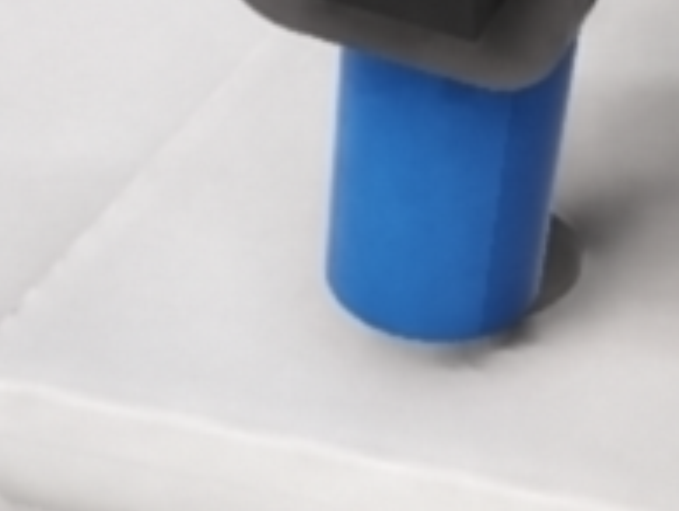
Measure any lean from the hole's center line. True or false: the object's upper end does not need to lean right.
true

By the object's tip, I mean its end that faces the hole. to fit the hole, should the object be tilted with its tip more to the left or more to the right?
right

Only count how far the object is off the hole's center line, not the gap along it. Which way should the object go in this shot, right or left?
It should go right.

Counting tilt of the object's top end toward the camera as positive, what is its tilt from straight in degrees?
3°

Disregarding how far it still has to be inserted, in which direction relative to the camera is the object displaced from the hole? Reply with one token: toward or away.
toward
